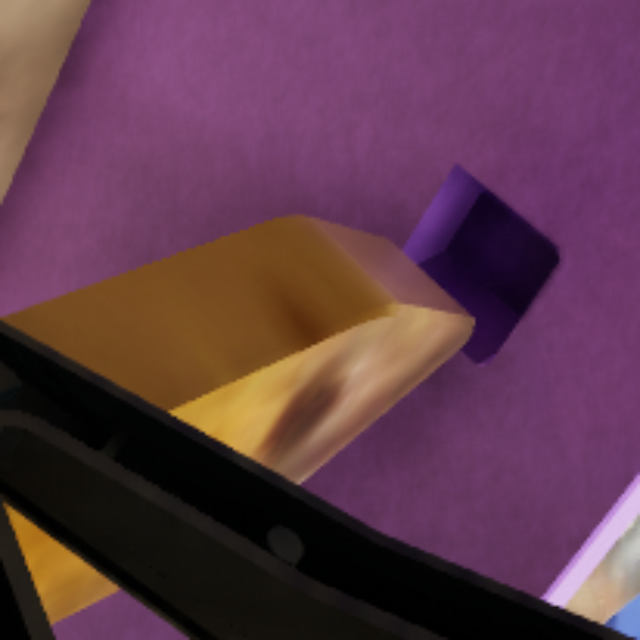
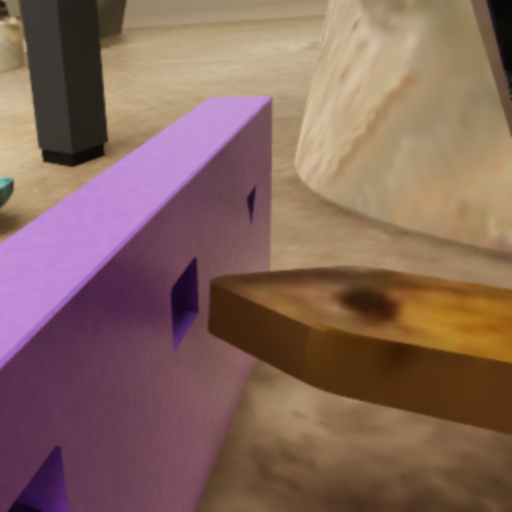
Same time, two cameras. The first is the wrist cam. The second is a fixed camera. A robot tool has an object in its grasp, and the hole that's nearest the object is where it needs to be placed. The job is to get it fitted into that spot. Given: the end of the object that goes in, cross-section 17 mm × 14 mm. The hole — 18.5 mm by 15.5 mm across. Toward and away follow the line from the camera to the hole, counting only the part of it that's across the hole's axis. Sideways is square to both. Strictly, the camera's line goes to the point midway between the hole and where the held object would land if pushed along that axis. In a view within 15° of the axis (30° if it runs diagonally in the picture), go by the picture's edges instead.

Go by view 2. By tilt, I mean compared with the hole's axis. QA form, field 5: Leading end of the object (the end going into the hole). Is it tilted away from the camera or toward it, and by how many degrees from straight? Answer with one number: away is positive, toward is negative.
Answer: -5°
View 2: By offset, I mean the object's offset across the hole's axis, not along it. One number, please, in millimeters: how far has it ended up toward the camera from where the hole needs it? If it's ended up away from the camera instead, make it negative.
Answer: -2.6 mm
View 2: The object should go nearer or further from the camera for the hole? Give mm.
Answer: Nearer, 2.6 mm.
